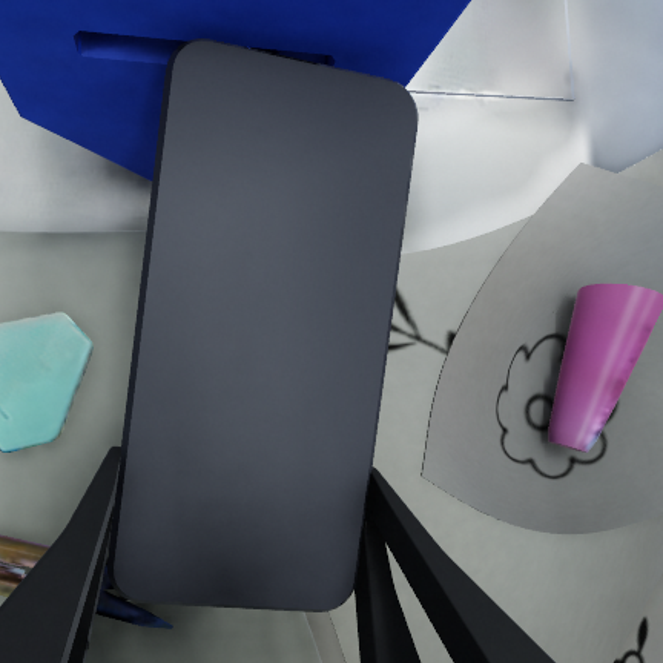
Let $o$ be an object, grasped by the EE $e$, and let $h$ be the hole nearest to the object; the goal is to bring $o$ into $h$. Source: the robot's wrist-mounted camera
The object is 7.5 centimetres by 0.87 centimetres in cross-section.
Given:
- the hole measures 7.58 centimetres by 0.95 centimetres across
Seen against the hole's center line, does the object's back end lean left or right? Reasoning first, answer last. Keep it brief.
Leading end at (299, 65)
50 mm back along its center line: (277, 237)
If it were straight, that would be at (299, 234)
The difference has a component of 21.4 px left
At about 3.48 px/mm, that's 21.4 / 3.48 = 6.1 mm
Its back end leans asin(6.1 / 50) = 7° that way, so its leading end points right
Answer: Left

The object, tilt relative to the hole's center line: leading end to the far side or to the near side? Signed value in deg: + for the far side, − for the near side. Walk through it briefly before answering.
If it were straight, the object would be seen about 53° from end-on
It's seen about 56° from end-on
Its back end leans 56 - 53 = 3° to the far side, so its leading end points to the near side
Answer: -3
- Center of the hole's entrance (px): (208, 56)
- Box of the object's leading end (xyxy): [189, 34, 406, 93]
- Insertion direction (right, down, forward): [0.00, -1.00, 0.04]
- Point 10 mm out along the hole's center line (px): (208, 89)
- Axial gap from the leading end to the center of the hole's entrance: 3.7 mm
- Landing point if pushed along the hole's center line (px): (299, 52)
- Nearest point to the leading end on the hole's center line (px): (208, 68)
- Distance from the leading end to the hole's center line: 26.6 mm
